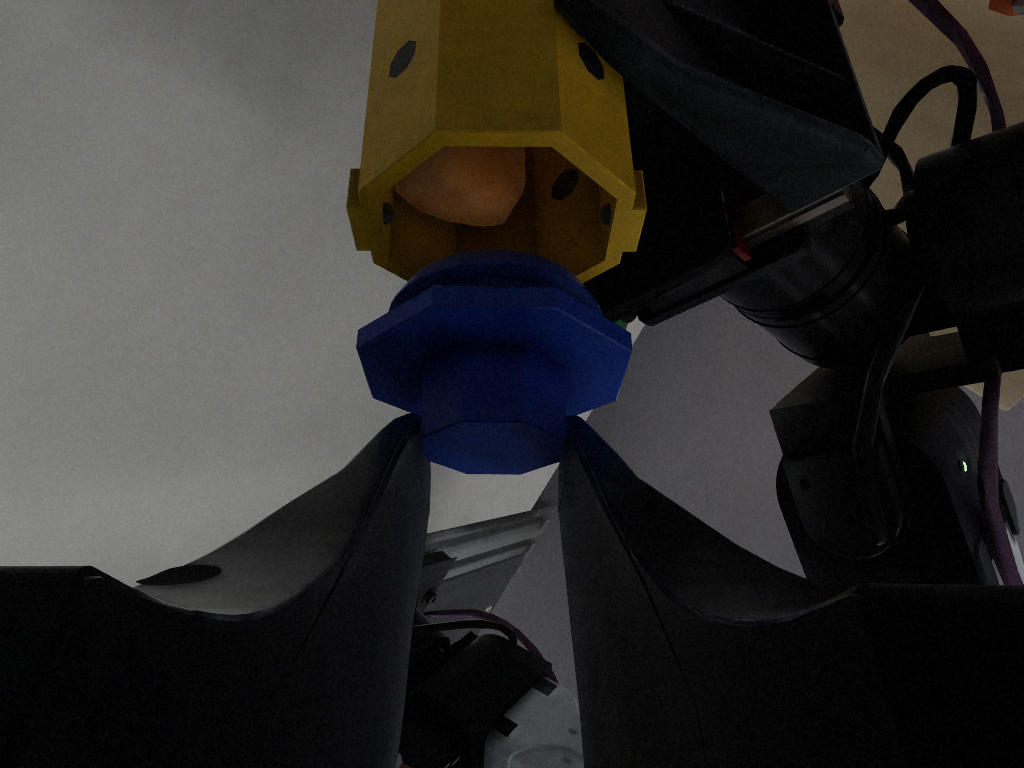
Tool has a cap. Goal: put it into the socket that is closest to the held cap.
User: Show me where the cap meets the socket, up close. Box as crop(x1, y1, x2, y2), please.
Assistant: crop(290, 90, 780, 580)
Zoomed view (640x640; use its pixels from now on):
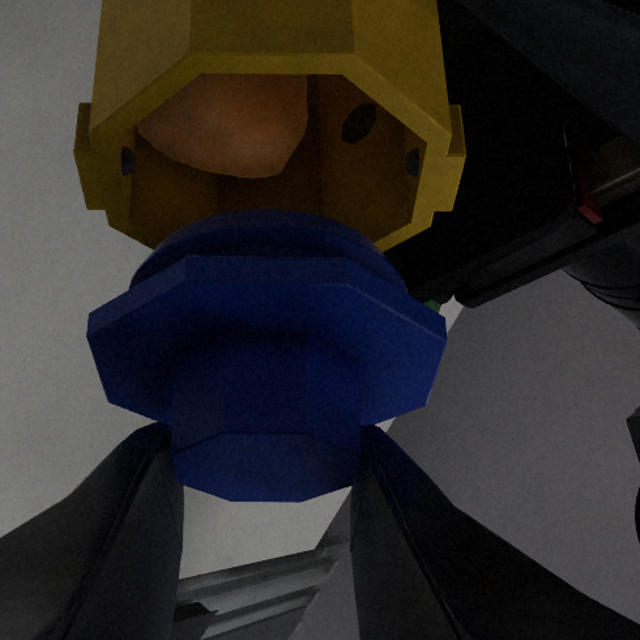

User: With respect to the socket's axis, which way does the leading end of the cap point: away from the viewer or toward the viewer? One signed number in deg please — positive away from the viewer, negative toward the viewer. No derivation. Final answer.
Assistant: -2

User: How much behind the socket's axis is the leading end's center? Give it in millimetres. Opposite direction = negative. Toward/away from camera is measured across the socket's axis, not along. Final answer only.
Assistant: +13

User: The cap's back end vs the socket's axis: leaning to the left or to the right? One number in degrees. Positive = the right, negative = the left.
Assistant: -1

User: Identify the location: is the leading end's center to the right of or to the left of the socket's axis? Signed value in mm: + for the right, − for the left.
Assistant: 0
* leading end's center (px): (268, 280)
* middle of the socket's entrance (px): (270, 183)
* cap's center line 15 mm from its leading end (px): (267, 374)
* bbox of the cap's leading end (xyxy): [141, 204, 395, 341]
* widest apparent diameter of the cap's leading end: 254 px
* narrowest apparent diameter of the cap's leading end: 136 px
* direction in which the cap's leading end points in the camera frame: [0.00, -0.89, 0.45]
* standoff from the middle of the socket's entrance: 7 mm
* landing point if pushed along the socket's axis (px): (268, 241)
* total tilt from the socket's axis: 2 deg
